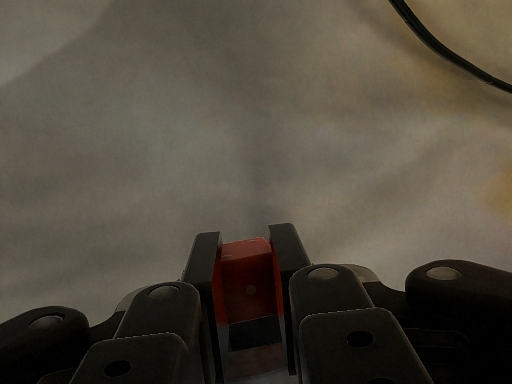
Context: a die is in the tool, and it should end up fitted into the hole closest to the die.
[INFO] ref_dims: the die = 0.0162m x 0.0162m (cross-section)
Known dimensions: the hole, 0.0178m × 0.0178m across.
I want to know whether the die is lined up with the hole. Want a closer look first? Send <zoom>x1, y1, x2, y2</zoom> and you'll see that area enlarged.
<zoom>190, 210, 350, 370</zoom>
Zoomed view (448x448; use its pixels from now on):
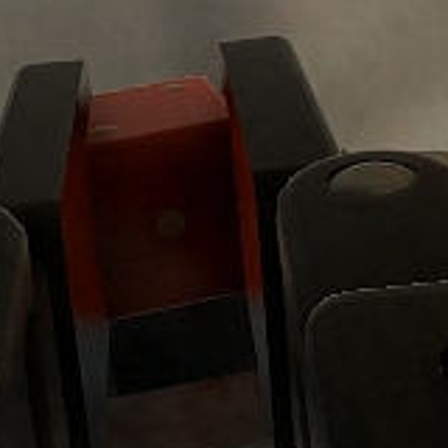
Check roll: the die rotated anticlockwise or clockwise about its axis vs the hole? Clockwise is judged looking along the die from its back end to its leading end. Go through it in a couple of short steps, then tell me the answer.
Across its leading end, its midline runs from (78, 292) to (245, 256)
Matched to the hole, that would run from (77, 283) to (249, 265)
So it's rolled about 15° anticlockwise
Answer: Anticlockwise
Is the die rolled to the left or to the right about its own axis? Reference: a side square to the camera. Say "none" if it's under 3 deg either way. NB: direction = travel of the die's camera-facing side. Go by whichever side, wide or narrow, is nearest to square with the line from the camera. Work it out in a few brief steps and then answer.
Across its leading end, its midline runs from (78, 292) to (245, 256)
Square to the camera, that would run from (77, 287) to (248, 262)
So it's rolled about 9° to the right
Answer: Right
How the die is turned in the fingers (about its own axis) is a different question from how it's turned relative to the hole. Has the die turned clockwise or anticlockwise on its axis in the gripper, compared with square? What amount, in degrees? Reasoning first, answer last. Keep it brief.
Across its leading end, its midline runs from (78, 292) to (245, 256)
Square in the fingers, that would run from (77, 285) to (249, 264)
So it's rolled about 12° anticlockwise
Answer: Anticlockwise, 12 deg
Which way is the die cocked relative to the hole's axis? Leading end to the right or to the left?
Left
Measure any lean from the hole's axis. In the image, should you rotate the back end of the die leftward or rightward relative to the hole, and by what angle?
Leftward, 6°
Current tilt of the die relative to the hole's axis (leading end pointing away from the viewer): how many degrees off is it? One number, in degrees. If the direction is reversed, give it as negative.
0
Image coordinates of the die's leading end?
(163, 274)
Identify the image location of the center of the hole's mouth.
(181, 336)
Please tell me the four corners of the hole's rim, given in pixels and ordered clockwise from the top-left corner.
(96, 309), (271, 275), (278, 366), (78, 405)
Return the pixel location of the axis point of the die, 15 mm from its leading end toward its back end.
(142, 120)
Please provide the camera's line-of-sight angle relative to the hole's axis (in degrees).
63 deg
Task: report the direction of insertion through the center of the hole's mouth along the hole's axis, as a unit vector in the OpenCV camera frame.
[0.22, 0.95, 0.20]
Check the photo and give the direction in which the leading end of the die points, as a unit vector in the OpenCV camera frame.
[0.12, 0.97, 0.19]
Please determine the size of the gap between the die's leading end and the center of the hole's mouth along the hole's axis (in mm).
6.4 mm
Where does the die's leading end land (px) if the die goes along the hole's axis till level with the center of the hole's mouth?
(178, 337)
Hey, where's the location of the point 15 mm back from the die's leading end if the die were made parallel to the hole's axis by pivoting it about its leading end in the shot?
(125, 124)
